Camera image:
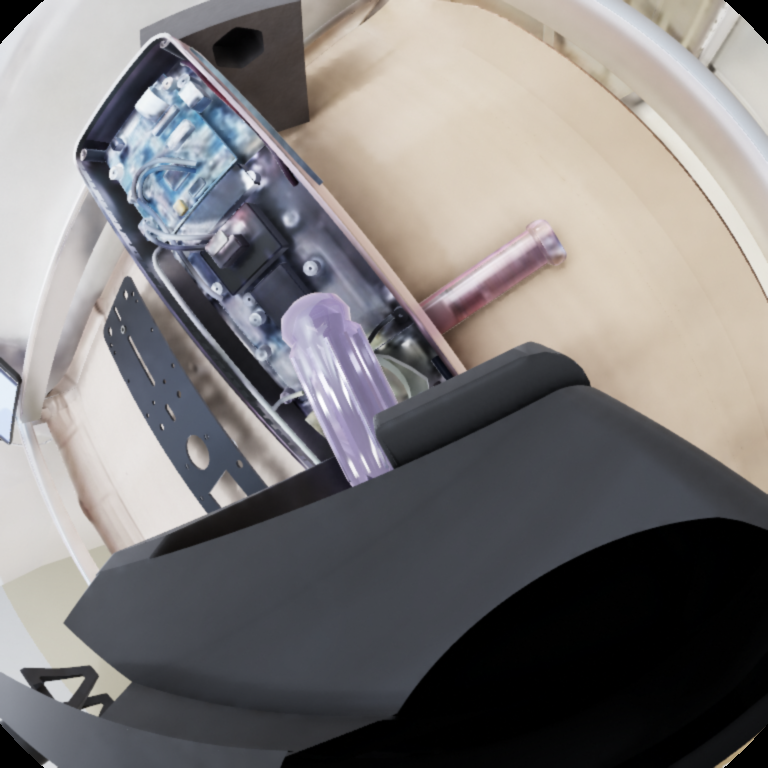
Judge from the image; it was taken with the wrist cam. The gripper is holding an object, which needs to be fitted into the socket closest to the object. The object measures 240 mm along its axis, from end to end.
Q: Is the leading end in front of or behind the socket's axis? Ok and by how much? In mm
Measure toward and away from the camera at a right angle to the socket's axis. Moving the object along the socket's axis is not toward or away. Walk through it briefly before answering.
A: Leading end at (305, 301), socket at (238, 48)
Gap along the axis ≈ 161.6 mm
Pushed straight in, it lands at (204, 49)
Its miss has a component of 13.0 px toward the viewer
Scale that way ≈ 1.38 px/mm
Offset = 13.0 / 1.38 = 9.4 mm
=> 9.4 mm in front
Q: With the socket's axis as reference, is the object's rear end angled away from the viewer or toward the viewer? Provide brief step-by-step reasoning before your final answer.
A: Leading end at (305, 301)
50 mm back along its center line: (376, 450)
If it were straight, that would be at (374, 450)
The difference has a component of 0.9 px toward the viewer
At about 0.57 px/mm, that's 0.9 / 0.57 = 1.6 mm
Its rear end leans asin(1.6 / 50) = 2° that way, so its leading end points away from the viewer
=> toward
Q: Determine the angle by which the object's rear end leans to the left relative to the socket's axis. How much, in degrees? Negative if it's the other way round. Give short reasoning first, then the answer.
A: Leading end at (305, 301)
50 mm back along its center line: (376, 450)
If it were straight, that would be at (374, 450)
The difference has a component of 2.1 px to the right
At about 3.35 px/mm, that's 2.1 / 3.35 = 0.6 mm
Its rear end leans asin(0.6 / 50) = 1° that way, so its leading end points to the left
=> -1
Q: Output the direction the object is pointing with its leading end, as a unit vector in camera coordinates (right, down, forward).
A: [-0.43, -0.90, 0.04]
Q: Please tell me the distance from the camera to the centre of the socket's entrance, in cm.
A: 22.7 cm
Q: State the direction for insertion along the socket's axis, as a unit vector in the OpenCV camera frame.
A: [-0.42, -0.91, 0.01]
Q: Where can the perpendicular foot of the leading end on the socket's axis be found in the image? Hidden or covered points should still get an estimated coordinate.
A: (356, 287)
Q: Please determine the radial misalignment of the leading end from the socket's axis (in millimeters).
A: 19.0
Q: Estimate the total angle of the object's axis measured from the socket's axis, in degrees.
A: 2
